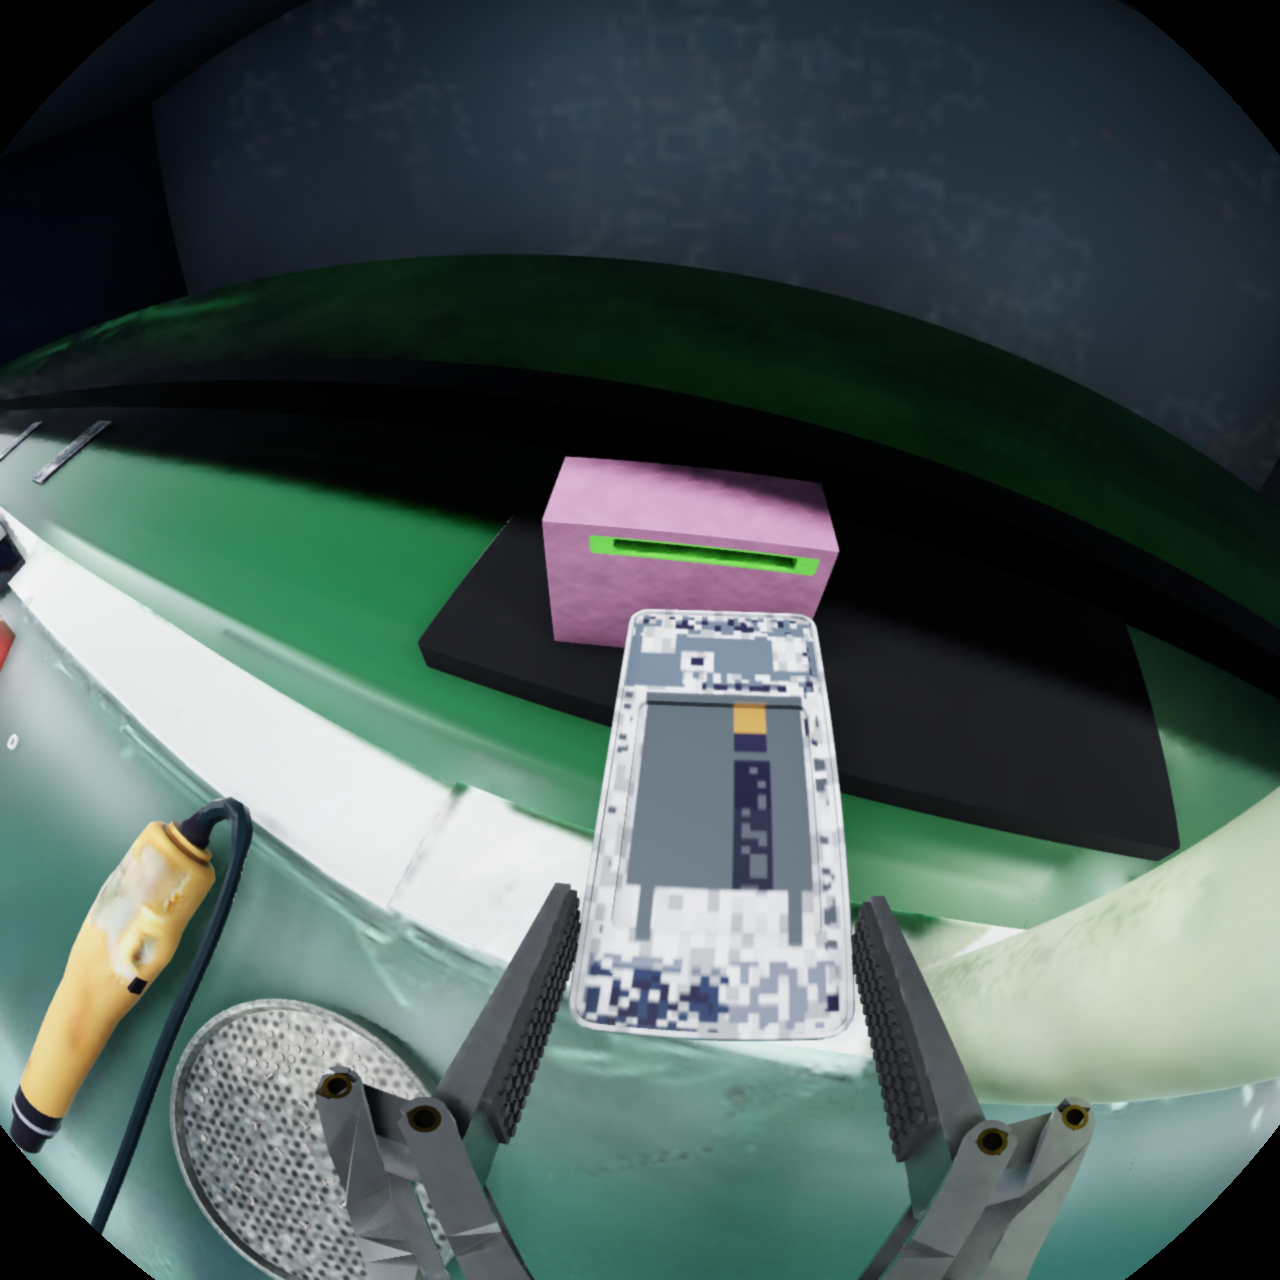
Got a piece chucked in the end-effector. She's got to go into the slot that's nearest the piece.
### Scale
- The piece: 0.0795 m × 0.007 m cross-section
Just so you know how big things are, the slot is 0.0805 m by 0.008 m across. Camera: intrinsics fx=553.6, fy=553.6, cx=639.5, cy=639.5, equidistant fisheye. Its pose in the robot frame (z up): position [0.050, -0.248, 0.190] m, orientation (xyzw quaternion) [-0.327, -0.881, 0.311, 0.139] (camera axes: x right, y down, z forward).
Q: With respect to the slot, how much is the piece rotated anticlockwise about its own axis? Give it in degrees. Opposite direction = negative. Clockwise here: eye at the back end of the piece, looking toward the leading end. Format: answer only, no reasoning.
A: +6

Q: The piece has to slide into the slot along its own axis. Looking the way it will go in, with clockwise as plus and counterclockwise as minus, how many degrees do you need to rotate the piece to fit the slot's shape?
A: +6°

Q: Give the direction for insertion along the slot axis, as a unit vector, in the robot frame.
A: [-0.73, -0.69, 0.00]

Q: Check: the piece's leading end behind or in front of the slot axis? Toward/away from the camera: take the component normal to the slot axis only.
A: Behind

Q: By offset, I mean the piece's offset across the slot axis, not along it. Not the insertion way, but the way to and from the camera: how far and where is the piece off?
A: 18.7 mm too far from the camera

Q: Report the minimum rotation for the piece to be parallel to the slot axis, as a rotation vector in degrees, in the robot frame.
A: [-3, 3, 1]

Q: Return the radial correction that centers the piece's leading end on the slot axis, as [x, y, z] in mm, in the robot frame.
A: [7.0, -7.4, 17.4]

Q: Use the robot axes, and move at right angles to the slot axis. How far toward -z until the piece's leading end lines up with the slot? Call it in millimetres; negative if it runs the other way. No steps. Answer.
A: -17.4

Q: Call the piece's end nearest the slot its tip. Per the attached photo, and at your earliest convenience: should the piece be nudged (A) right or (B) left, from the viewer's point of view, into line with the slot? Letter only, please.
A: B

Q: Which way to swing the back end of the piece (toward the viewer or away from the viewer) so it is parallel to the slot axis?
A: Away

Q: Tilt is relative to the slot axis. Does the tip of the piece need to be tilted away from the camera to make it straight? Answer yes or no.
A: no

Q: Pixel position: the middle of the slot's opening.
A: (705, 554)

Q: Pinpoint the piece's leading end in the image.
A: (723, 616)

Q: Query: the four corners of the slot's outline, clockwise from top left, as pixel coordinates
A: (613, 538), (797, 558), (793, 571), (612, 552)

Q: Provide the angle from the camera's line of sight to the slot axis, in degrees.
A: 41°

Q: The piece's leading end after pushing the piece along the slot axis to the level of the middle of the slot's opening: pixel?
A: (722, 585)
